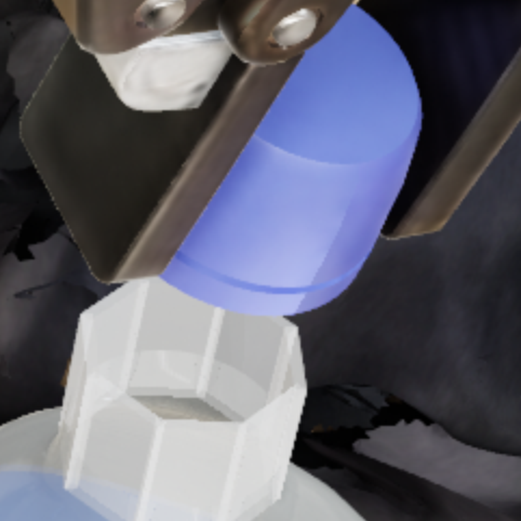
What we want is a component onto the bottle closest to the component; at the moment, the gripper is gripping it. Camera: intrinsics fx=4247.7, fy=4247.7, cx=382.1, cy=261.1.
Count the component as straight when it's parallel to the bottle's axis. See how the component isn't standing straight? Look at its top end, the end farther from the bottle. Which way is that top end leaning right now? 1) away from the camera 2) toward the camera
2
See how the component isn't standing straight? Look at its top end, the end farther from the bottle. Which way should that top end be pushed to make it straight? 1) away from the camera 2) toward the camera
1
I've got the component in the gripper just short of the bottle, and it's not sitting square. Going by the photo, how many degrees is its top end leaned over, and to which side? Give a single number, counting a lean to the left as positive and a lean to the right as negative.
-13.2°
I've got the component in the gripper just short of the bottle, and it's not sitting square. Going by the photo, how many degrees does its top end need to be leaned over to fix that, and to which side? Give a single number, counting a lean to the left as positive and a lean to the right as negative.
13.2°
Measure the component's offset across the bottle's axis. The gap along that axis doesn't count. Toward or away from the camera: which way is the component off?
Toward the camera
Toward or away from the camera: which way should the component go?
Away from the camera
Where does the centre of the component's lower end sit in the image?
(225, 201)
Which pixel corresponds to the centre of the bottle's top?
(194, 352)
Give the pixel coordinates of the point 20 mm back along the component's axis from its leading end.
(299, 78)
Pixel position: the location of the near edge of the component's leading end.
(199, 307)
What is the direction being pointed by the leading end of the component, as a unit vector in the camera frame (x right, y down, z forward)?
[-0.40, 0.62, 0.68]
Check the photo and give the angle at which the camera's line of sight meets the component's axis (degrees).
46.8°
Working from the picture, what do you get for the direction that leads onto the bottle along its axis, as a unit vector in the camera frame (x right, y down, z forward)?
[-0.19, 0.74, 0.65]
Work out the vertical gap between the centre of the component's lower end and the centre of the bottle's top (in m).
0.0251 m
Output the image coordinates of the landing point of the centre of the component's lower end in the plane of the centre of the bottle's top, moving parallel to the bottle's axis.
(187, 374)
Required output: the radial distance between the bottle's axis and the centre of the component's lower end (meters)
0.0037 m
